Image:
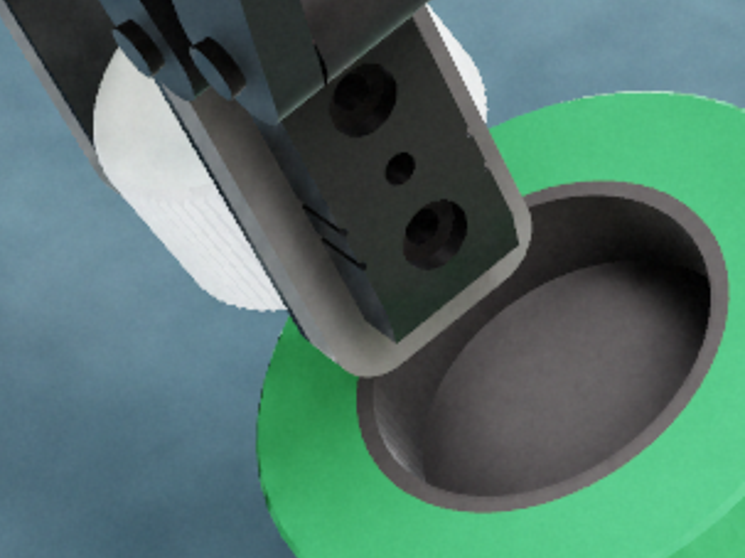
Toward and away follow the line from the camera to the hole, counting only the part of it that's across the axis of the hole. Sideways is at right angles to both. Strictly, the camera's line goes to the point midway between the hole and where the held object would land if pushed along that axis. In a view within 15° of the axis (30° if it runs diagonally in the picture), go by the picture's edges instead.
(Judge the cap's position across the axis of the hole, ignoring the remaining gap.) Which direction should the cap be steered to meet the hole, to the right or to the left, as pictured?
It should be steered to the right.
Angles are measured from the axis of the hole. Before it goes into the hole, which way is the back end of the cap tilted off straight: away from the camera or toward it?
The back end is tilted 3° away from the camera.
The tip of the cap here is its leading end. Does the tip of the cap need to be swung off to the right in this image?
No.
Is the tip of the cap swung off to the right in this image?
Yes.
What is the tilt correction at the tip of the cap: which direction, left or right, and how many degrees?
Left, 2°
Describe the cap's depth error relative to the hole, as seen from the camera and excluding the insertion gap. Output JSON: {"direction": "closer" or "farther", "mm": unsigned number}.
{"direction": "farther", "mm": 12.5}
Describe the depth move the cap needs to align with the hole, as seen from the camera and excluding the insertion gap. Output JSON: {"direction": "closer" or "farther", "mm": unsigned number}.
{"direction": "closer", "mm": 12.5}
